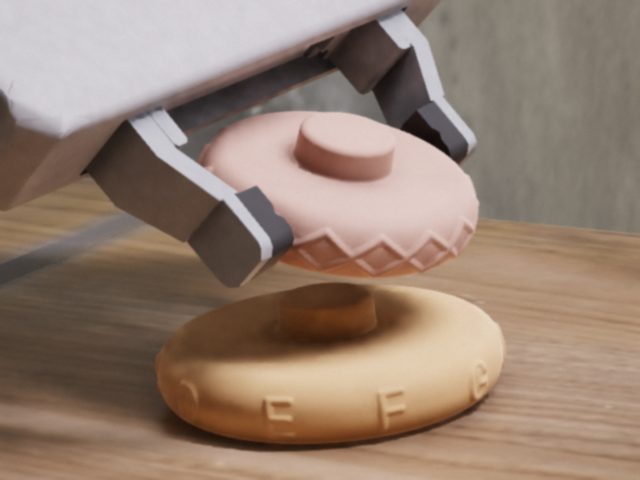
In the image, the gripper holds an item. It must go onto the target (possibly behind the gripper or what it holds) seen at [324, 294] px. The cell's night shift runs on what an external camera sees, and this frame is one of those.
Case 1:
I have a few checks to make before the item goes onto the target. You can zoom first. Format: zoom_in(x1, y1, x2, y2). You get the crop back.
zoom_in(170, 80, 510, 420)
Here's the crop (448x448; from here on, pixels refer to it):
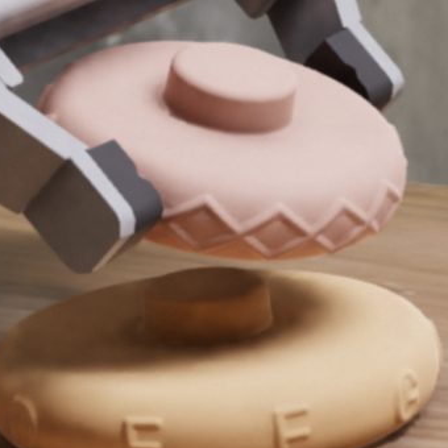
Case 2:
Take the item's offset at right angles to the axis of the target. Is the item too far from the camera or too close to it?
Too far from the camera, by 5 mm.
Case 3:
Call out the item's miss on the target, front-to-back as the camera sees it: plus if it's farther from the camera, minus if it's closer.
+5 mm
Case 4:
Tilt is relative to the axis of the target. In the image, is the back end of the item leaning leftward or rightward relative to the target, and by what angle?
Rightward, 14°
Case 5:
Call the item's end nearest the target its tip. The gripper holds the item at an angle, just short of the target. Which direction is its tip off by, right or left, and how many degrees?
Left, 14 degrees
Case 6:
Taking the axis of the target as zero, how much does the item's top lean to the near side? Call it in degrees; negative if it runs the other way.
12
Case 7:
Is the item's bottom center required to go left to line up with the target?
yes
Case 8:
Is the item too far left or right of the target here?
right
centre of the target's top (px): [204, 283]
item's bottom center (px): [213, 183]
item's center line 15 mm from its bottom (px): [226, 117]
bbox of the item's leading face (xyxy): [43, 106, 382, 266]
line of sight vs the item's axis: 64°
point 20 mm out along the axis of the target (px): [196, 188]
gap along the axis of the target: 19 mm
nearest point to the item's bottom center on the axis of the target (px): [197, 191]
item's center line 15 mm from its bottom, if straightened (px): [208, 112]
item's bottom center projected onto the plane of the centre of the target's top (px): [220, 274]
